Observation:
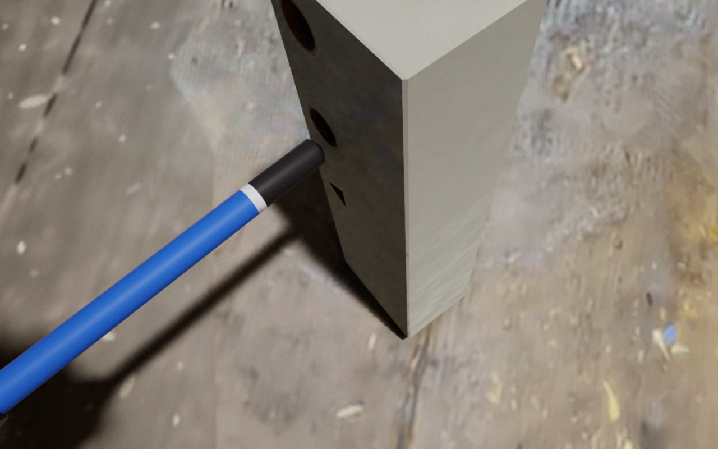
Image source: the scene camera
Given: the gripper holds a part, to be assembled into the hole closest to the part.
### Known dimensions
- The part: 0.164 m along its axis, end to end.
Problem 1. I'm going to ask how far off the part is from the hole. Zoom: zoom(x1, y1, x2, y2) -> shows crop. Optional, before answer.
zoom(220, 50, 360, 190)
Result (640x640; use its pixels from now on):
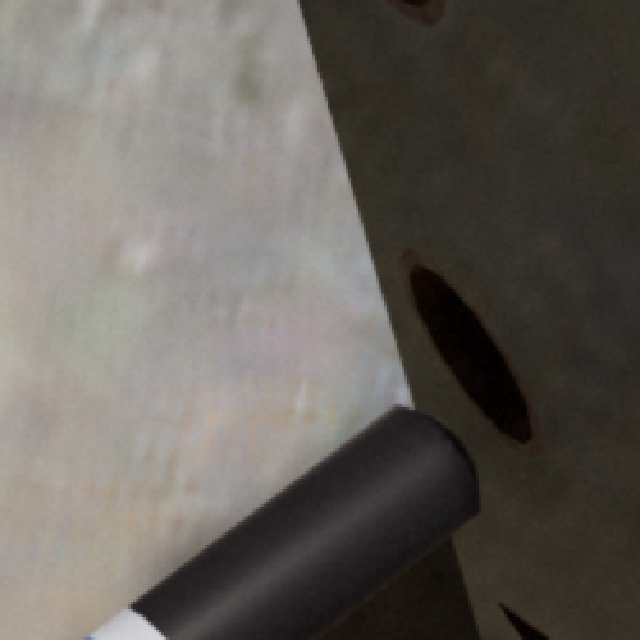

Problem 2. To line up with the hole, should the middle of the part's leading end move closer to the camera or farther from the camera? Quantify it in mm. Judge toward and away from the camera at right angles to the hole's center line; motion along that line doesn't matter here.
Closer, 3 mm

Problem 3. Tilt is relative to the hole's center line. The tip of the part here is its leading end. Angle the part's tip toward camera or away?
toward

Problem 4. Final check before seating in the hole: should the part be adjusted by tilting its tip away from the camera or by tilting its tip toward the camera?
It should be adjusted by tilting its tip 7° toward the camera.

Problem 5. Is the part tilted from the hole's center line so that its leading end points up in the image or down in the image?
Up

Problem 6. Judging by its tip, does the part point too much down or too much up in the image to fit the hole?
up

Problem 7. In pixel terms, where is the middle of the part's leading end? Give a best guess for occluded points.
(454,446)

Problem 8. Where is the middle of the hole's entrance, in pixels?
(470,355)

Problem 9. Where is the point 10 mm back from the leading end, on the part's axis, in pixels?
(315,553)

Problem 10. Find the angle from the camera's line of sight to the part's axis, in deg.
70°

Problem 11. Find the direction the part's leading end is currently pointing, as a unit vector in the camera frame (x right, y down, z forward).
[0.72, -0.62, 0.31]

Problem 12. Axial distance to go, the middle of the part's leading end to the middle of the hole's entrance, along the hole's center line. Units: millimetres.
3 mm

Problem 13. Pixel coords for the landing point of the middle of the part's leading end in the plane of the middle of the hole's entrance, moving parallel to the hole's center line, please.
(496,418)
